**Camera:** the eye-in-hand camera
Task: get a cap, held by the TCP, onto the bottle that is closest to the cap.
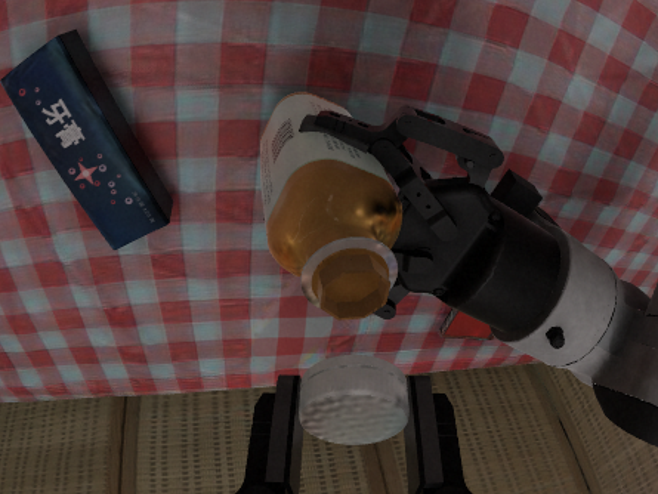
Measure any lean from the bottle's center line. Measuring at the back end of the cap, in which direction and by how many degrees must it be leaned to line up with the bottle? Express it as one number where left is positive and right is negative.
-11°
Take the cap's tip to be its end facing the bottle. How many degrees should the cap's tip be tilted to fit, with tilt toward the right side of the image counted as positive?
-11°
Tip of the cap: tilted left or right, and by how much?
Right by 11°
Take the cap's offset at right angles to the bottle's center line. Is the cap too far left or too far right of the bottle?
left
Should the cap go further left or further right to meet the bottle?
right
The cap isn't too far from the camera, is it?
No, it isn't.
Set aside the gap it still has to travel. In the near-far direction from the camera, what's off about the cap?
It's too near the camera.
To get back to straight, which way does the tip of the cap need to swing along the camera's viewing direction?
Toward the camera
